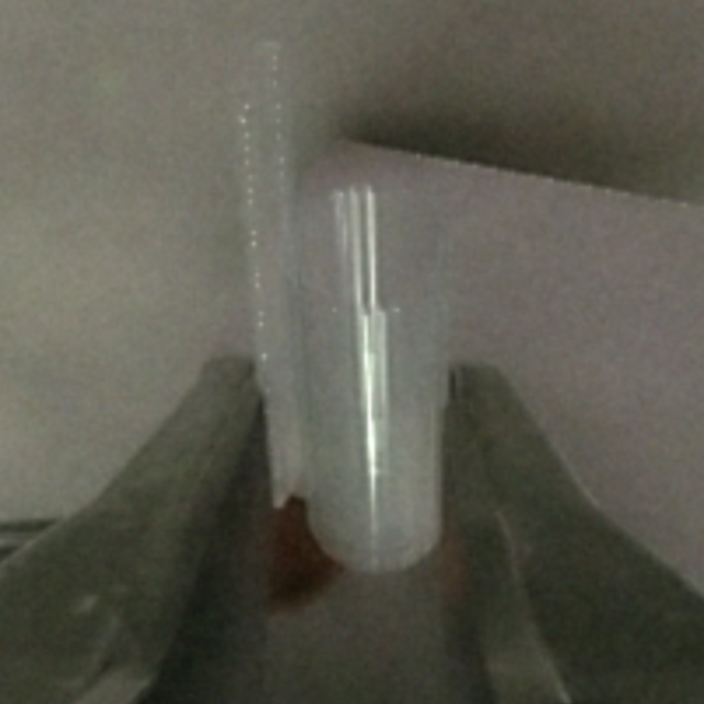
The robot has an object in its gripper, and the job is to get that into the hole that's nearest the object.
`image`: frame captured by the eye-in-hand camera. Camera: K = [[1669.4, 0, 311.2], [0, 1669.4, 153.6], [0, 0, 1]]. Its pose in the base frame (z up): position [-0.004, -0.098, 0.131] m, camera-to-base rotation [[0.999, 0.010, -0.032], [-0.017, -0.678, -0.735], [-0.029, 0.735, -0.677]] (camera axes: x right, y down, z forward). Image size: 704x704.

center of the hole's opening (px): (258, 535)
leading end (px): (359, 505)
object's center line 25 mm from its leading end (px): (351, 332)
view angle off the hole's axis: 33°
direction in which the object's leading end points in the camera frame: [0.04, 0.68, 0.73]
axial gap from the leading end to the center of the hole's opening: 9.2 mm
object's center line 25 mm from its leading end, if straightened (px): (297, 337)
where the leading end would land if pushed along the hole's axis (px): (378, 557)

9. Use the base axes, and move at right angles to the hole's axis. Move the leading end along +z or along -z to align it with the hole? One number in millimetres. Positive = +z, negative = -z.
-3.4

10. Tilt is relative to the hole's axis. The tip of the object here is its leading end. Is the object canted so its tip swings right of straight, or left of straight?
Left

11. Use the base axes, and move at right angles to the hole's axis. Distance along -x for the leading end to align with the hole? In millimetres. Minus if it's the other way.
+11.2

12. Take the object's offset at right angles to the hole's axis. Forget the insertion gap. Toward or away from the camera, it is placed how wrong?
Too much toward the camera

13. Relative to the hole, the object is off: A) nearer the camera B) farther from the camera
A

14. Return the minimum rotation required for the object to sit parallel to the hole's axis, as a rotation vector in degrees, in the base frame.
[1, 0, 10]
